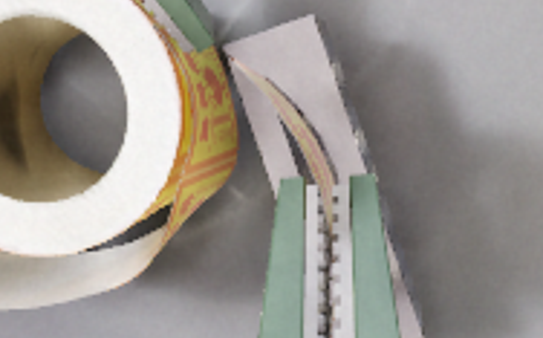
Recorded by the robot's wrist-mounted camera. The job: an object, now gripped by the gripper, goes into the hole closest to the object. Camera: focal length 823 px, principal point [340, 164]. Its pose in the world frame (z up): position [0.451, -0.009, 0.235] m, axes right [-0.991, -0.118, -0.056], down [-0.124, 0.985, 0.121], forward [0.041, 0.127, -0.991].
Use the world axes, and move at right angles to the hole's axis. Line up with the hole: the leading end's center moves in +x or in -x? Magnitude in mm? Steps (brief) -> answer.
Move right ≈ -0.5 mm, along [-0.99, -0.12, 0.00]
Move down in the image ≈ 0.5 mm, along [-0.12, 0.99, 0.00]
x: -0.5 × -0.99 + 0.5 × -0.12 = 0.4 mm
Final answer: +x, 0.4 mm

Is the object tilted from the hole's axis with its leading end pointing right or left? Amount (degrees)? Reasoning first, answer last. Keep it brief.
Leading end at [316, 179]
50 mm back along its center line: [299, 195]
If it were straight, that would be at [290, 221]
The difference has a component of 8.3 px right
At about 5.93 px/mm, that's 8.3 / 5.93 = 1.4 mm
Its tail end leans asin(1.4 / 50) = 2° that way, so its leading end points left
Final answer: Left, 2 deg

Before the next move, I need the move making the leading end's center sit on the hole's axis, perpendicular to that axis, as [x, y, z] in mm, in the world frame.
[0.4, 0.6, 0.0]

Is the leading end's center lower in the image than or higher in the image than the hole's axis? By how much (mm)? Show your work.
Leading end at [316, 179], hole at [318, 175]
Gap along the axis ≈ 12.0 mm
Pushed straight in, it lands at [320, 172]
Its miss has a component of 2.1 px up in the image
Scale that way ≈ 4.08 px/mm
Offset = 2.1 / 4.08 = 0.5 mm
Final answer: Higher, 0.5 mm

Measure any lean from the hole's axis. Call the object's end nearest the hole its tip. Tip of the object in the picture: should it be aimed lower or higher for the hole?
higher

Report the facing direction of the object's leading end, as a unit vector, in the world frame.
[0.02, 0.09, -1.00]

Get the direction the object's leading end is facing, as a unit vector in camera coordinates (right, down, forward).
[0.03, -0.03, 1.00]

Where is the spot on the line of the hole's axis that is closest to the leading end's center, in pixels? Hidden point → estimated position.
[314, 182]
